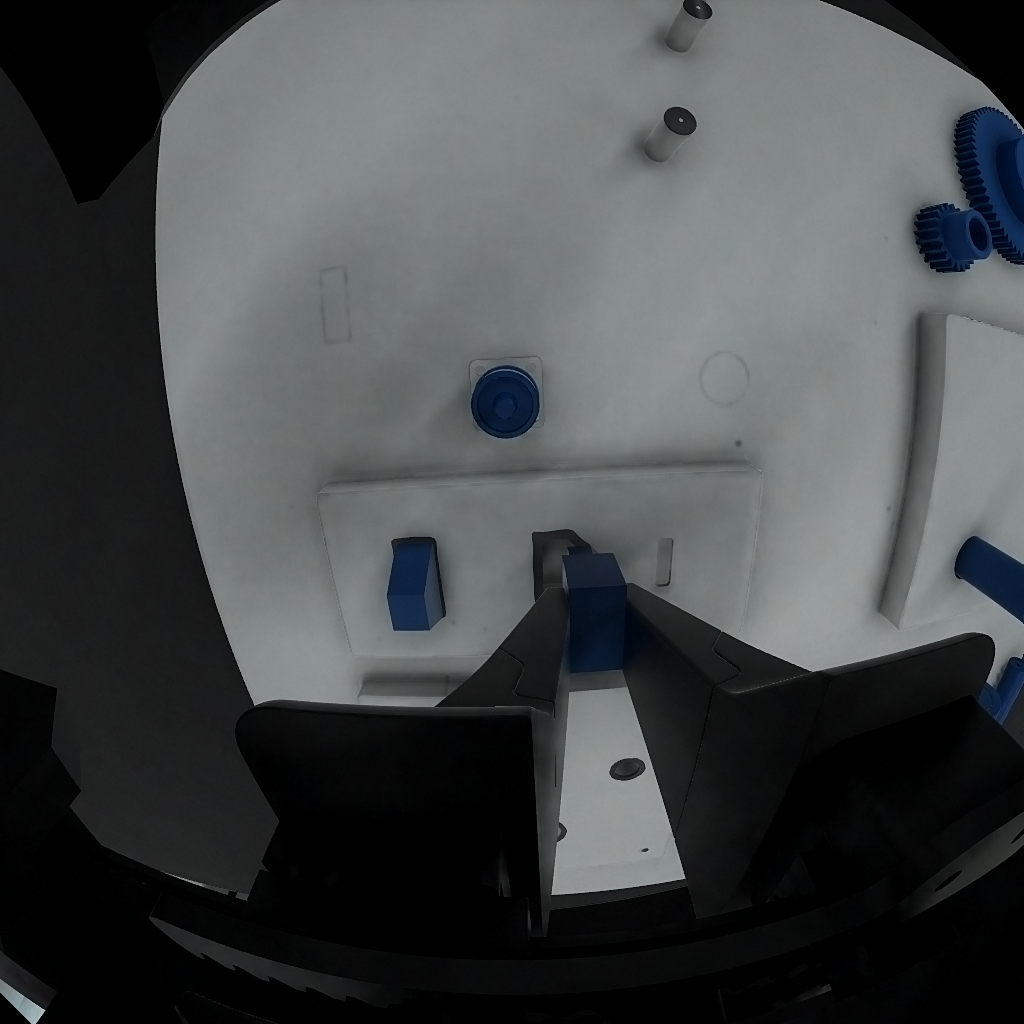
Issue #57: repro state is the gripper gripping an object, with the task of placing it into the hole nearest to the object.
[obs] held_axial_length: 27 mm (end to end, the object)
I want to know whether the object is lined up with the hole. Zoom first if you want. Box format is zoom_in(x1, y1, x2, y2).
zoom_in(520, 520, 660, 660)
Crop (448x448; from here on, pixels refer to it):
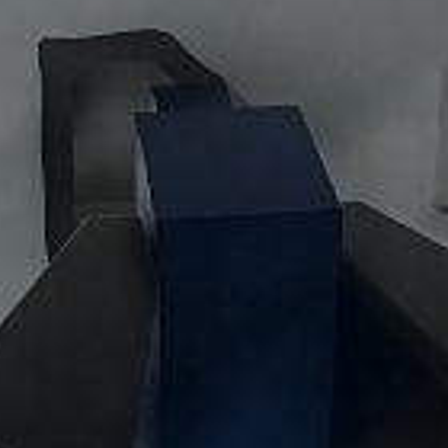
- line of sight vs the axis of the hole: 26.9°
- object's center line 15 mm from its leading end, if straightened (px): (227, 272)
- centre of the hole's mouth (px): (134, 166)
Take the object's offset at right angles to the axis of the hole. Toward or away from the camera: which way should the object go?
Toward the camera
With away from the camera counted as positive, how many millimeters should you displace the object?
-1.9 mm
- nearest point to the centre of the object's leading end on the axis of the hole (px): (135, 172)
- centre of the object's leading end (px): (201, 178)
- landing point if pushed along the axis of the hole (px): (199, 172)
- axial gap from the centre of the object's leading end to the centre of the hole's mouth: 1.0 mm
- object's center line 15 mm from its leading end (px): (224, 269)
